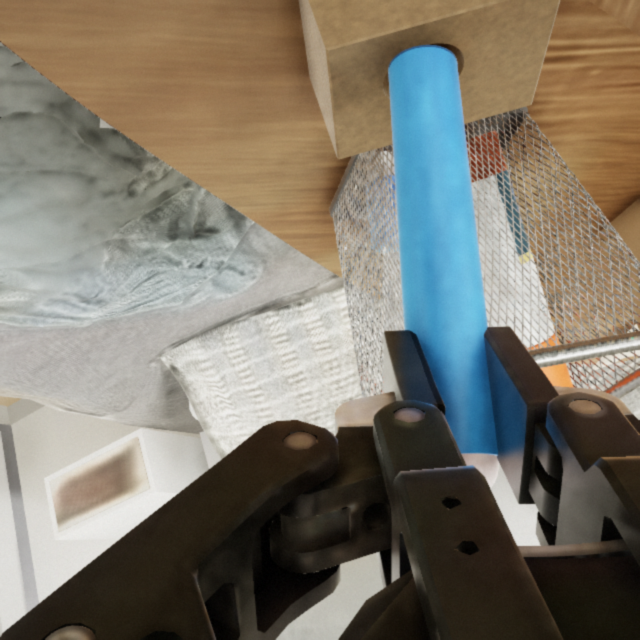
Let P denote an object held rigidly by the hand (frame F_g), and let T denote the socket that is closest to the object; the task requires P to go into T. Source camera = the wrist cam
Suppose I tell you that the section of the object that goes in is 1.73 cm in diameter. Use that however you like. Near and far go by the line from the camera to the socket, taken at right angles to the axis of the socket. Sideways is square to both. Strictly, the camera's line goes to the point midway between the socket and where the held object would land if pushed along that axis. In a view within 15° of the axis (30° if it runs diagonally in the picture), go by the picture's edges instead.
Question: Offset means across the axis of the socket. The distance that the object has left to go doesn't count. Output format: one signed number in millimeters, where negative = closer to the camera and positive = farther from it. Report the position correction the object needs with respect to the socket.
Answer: 13

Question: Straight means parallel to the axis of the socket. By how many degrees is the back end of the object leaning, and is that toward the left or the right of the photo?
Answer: 14°, toward the left.

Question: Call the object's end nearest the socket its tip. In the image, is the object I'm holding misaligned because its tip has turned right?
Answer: Yes

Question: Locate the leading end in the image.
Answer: (422, 67)

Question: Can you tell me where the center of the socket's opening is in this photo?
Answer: (423, 75)

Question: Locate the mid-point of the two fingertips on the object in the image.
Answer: (444, 369)

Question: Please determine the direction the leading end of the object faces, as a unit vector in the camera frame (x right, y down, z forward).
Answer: [-0.03, -0.95, 0.32]

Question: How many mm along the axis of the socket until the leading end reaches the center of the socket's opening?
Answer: 7 mm

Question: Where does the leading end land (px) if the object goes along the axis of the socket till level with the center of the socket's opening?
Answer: (413, 45)
